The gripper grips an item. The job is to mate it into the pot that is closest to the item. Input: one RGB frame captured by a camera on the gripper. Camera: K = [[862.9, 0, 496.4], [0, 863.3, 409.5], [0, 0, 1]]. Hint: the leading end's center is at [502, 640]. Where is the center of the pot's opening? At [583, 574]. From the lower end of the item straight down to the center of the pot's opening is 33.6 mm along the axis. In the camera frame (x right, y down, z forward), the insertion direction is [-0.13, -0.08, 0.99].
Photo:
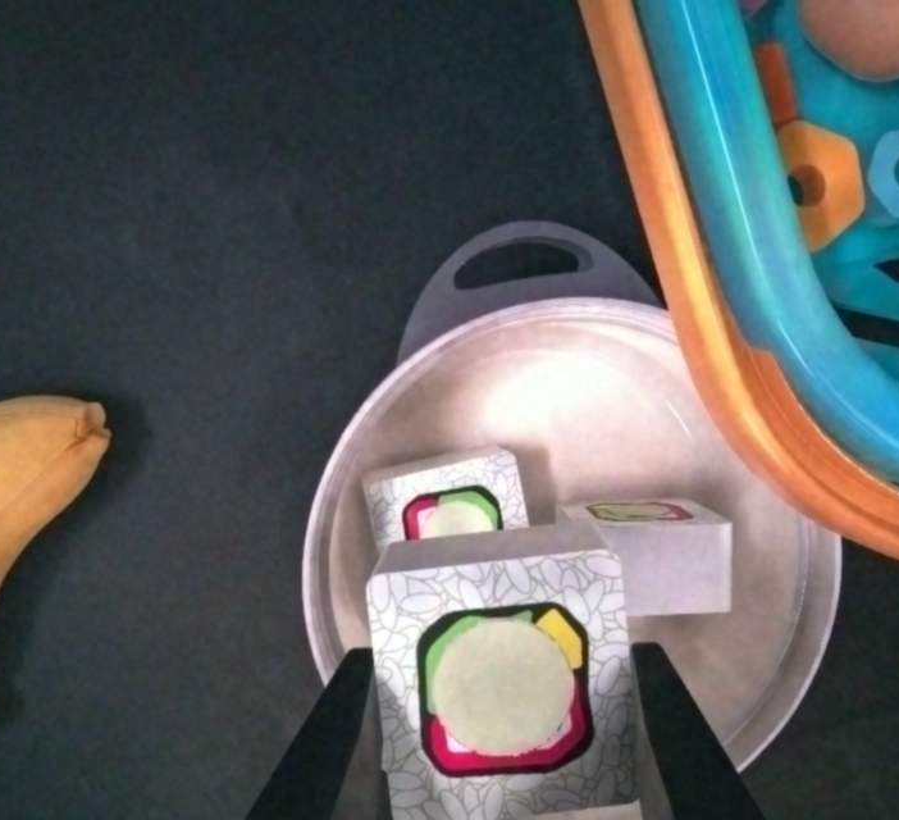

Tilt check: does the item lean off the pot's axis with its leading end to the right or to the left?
Right

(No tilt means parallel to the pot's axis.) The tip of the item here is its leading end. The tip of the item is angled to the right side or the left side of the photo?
It is angled to the right side.

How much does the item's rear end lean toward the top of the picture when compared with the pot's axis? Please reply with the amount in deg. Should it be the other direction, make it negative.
+1

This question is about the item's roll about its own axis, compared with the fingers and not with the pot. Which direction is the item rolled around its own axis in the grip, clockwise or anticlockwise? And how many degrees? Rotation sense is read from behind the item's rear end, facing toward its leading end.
Anticlockwise, 4°

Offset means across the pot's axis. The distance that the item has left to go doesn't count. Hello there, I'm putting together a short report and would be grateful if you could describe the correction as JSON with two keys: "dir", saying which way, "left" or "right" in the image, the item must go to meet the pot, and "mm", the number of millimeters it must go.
{"dir": "right", "mm": 21.9}

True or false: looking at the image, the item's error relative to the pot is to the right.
False

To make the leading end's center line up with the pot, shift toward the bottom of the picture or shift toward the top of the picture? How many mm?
Up, 1.0 mm

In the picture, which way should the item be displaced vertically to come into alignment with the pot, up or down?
Up
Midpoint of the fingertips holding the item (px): [493, 664]
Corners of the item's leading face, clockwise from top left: [381, 541], [598, 518], [620, 736], [406, 760]
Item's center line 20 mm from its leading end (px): [505, 686]
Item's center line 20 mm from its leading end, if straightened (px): [521, 688]
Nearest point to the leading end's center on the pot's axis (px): [629, 628]
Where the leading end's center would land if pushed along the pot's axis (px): [479, 583]
